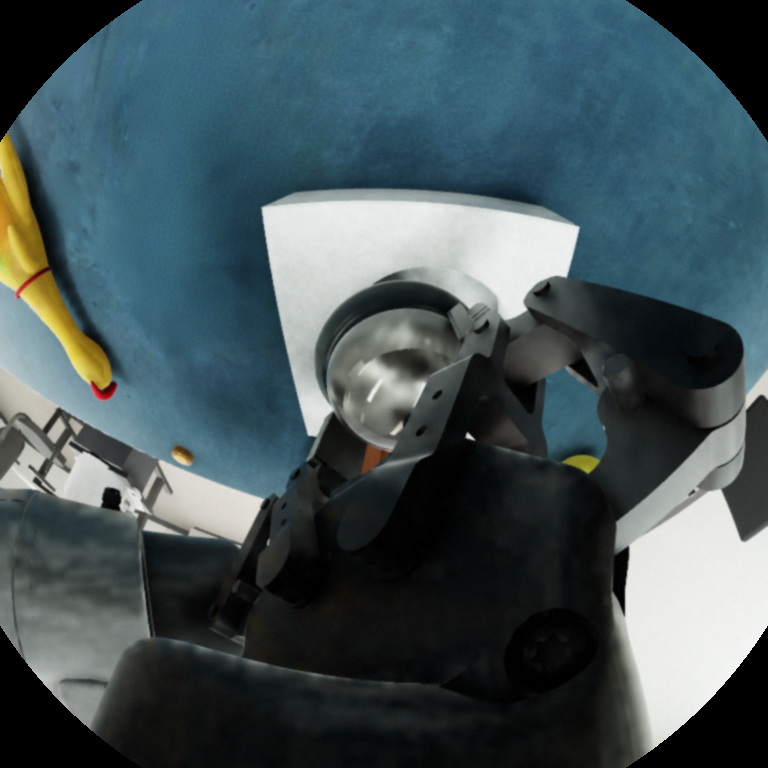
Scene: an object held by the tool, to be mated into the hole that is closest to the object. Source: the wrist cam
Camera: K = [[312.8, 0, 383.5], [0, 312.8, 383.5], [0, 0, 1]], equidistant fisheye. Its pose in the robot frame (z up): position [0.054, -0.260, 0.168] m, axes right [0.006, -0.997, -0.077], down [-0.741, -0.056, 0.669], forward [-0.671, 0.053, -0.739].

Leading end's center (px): [401, 364]
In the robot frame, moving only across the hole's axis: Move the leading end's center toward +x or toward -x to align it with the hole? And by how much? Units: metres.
+x, 0.004 m
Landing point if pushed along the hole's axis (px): [401, 353]
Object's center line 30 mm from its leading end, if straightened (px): [398, 410]
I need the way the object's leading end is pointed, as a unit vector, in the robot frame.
[-0.14, 0.12, -0.98]
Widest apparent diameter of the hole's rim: 170 px
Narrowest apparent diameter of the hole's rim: 141 px
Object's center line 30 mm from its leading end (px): [408, 402]
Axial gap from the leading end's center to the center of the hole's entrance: 0.008 m
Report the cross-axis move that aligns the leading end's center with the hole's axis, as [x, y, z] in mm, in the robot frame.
[4.2, -12.4, 0.0]
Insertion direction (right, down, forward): [0.08, -0.67, 0.74]
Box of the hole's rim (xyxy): [342, 266, 512, 408]
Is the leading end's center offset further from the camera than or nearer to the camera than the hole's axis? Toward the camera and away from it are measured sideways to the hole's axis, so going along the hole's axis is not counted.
Further
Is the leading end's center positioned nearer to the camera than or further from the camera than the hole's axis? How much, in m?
Further, 0.003 m
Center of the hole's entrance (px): [427, 348]
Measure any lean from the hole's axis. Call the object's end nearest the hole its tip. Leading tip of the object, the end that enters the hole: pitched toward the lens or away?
Away
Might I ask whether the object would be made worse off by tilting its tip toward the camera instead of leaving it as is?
No
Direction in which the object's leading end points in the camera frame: [-0.04, -0.56, 0.83]
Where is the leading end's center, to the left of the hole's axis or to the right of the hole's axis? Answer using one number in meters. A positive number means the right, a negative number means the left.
-0.013
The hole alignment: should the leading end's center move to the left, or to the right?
Right
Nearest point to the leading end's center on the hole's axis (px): [428, 358]
